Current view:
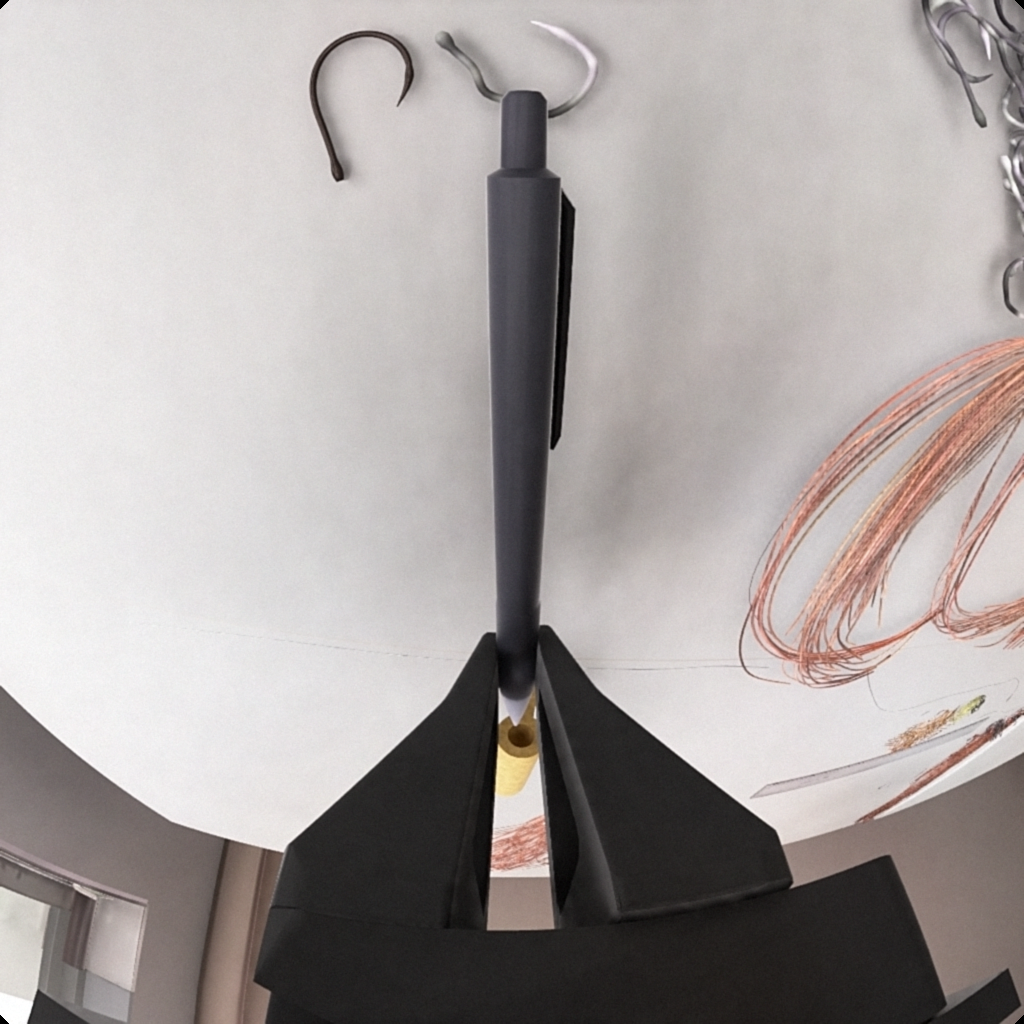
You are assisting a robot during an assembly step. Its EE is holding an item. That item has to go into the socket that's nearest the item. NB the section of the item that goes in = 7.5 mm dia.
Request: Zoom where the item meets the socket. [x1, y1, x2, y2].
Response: [460, 670, 560, 770]
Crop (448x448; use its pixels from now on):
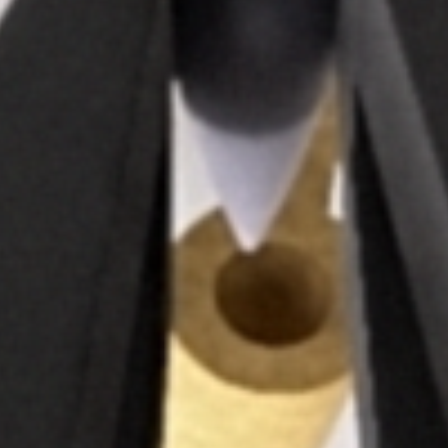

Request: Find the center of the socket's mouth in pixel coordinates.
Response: (274, 293)

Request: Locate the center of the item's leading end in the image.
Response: (249, 246)

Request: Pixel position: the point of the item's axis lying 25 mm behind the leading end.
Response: (256, 67)

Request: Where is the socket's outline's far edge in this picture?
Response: (291, 243)

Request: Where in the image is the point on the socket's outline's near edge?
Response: (256, 345)

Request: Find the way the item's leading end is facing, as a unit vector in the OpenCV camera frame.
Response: [-0.01, 0.75, 0.67]

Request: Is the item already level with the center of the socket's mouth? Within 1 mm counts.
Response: No

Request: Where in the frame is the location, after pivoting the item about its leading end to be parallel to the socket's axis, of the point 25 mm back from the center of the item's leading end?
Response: (309, 61)

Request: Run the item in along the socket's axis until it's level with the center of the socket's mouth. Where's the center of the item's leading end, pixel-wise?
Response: (232, 298)

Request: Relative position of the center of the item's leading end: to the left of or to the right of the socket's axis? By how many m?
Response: Left, 0.0026 m

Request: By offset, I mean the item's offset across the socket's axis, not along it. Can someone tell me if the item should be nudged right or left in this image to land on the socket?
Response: It should be nudged right.

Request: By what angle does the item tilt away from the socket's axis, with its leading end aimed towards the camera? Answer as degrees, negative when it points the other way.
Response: -3.2

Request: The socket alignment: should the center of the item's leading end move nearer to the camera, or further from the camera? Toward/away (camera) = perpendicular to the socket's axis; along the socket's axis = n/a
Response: Further

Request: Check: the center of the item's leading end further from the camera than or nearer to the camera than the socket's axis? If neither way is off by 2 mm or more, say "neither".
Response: neither

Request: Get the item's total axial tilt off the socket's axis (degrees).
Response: 6.9°
